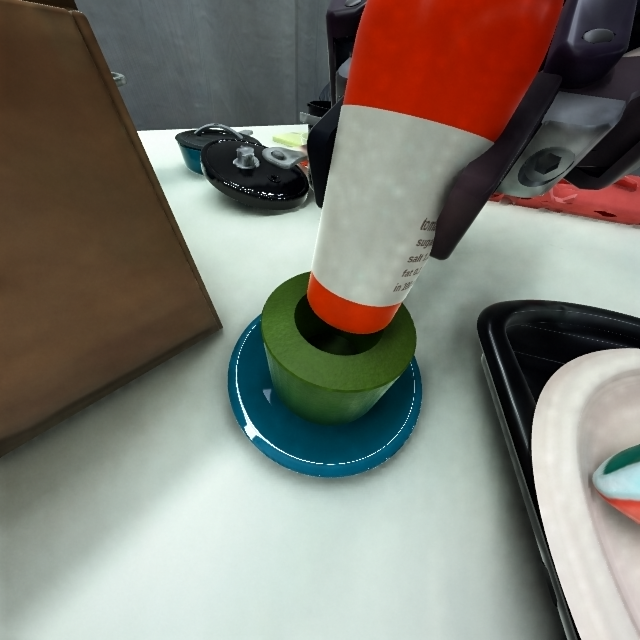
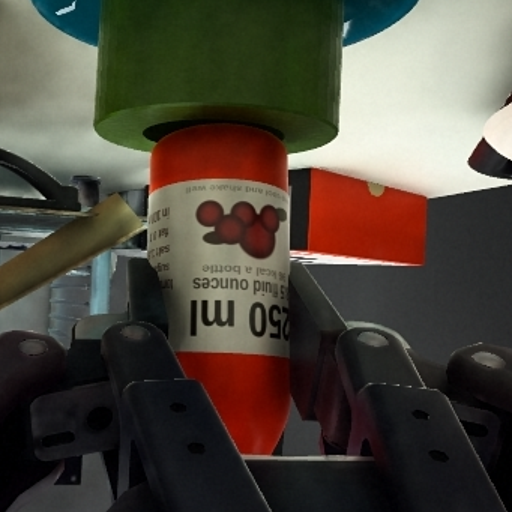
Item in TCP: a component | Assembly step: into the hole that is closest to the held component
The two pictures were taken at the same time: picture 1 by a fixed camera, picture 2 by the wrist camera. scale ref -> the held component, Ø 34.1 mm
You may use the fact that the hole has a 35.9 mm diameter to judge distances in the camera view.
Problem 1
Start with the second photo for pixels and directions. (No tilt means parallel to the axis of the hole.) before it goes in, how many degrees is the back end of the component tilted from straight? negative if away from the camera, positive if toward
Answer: +10°
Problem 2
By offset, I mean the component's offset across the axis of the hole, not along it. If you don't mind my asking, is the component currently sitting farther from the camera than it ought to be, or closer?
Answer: closer
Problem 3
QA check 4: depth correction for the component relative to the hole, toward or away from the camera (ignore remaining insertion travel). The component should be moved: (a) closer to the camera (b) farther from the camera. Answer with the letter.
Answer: b
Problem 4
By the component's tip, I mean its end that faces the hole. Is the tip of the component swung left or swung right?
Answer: It's swung left.
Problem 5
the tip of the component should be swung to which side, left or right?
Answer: right
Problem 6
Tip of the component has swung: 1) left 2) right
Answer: 1
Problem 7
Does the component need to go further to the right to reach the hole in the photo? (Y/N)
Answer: N
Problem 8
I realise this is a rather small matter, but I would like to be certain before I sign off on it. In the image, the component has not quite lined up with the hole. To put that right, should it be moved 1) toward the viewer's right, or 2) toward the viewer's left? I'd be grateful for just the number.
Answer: 2
